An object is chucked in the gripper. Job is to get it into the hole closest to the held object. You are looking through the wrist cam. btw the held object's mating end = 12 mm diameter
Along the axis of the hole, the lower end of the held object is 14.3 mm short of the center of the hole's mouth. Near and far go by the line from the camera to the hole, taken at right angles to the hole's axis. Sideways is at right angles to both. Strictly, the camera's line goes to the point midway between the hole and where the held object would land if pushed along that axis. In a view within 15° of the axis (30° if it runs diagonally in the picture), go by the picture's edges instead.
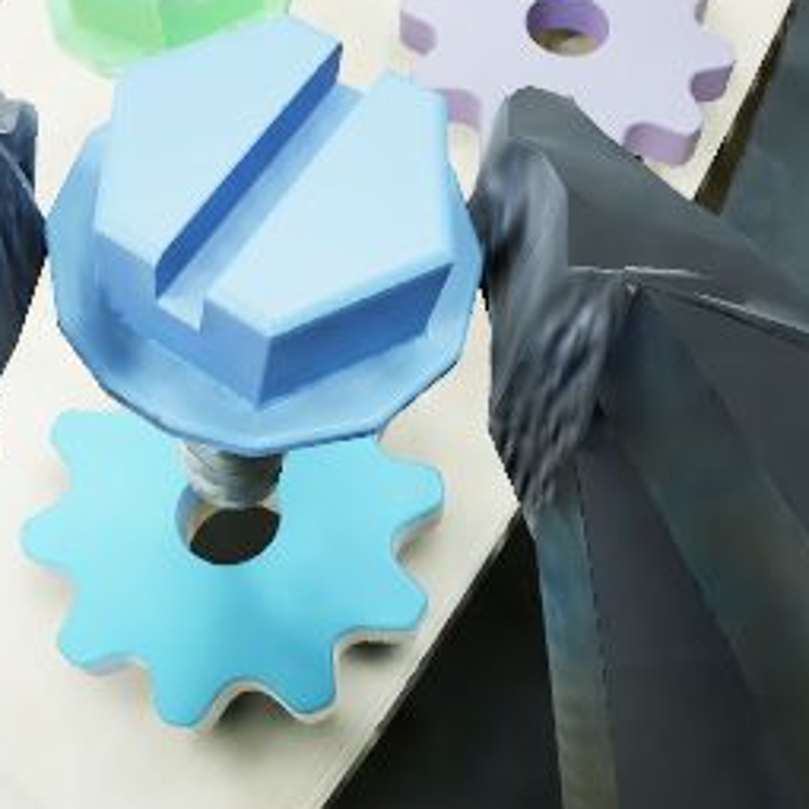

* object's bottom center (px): [234, 465]
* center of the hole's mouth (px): [228, 514]
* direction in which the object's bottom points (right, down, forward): [-0.05, 0.49, 0.87]
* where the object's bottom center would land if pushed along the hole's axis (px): [249, 505]
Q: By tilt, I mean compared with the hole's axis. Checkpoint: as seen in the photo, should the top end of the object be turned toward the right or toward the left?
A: left
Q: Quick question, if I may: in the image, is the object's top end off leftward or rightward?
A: It is off 10.7° rightward.
